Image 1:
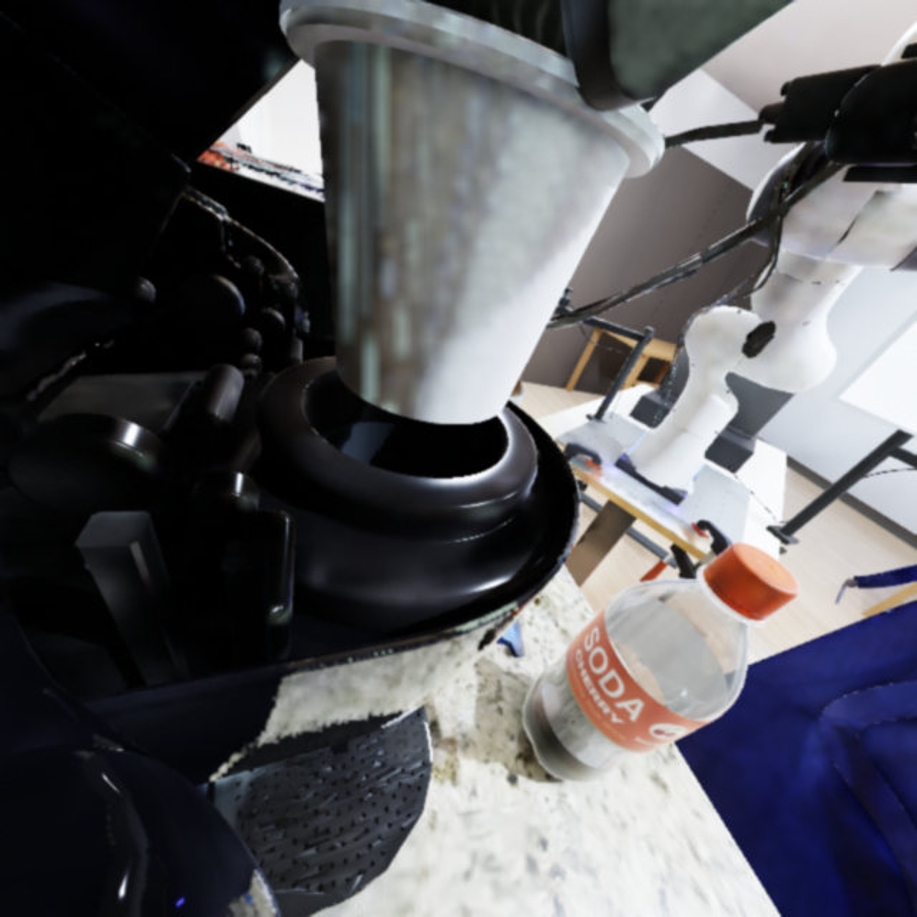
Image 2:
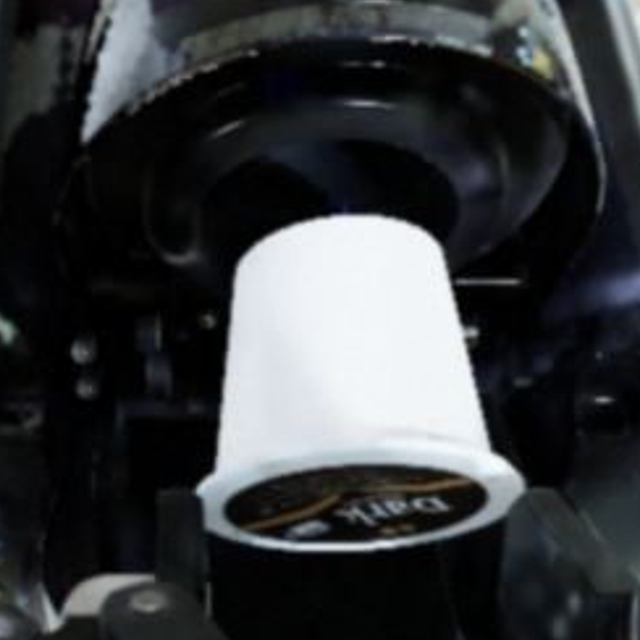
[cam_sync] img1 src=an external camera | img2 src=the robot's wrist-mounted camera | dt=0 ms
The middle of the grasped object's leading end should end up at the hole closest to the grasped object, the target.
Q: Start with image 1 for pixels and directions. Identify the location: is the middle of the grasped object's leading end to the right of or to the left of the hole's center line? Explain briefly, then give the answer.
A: Leading end at (425, 377), hole at (412, 411)
Gap along the axis ≈ 9.8 mm
Pushed straight in, it lands at (415, 416)
Its miss has a component of 3.8 px to the right
Scale that way ≈ 4.35 px/mm
Offset = 3.8 / 4.35 = 0.9 mm
Answer: Right
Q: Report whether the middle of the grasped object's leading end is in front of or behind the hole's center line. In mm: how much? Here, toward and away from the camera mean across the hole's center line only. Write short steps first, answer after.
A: Image 1: leading end at (425, 377), hole at (412, 411)
Image 2: leading end at (337, 274), hole at (322, 228)
Let g be the gap along the axis, d the offset away from image 1's camera, and s the offset to the right in image 1
s ≈ 0.9 mm
In image 1 it looks 7.7 mm out along the axis: 0.88 g + 0.47 d = 7.7
In image 2 it looks 2.2 mm across the axis (right is positive): -0.89 d + 0.46 s = 2.2
Solving: g = 9.8 mm, d = -2.0 mm
Answer: 2.0 mm in front
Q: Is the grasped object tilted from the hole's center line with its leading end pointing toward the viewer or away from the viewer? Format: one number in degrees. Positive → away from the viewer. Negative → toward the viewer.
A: 1
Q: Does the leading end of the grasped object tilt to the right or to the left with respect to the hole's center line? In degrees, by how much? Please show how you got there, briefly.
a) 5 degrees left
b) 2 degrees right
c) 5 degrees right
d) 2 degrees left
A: Leading end at (425, 377)
30 mm back along its center line: (460, 210)
If it were straight, that would be at (467, 213)
The difference has a component of 7.1 px to the left
At about 6.15 px/mm, that's 7.1 / 6.15 = 1.2 mm
Its back end leans asin(1.2 / 30) = 2° that way, so its leading end points to the right
Answer: b
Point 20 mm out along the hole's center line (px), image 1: (433, 326)
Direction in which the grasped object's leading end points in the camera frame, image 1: [-0.25, 0.78, 0.58]
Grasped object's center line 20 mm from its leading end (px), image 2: (344, 377)
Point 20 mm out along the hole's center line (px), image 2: (327, 325)
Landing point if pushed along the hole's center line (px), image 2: (334, 227)
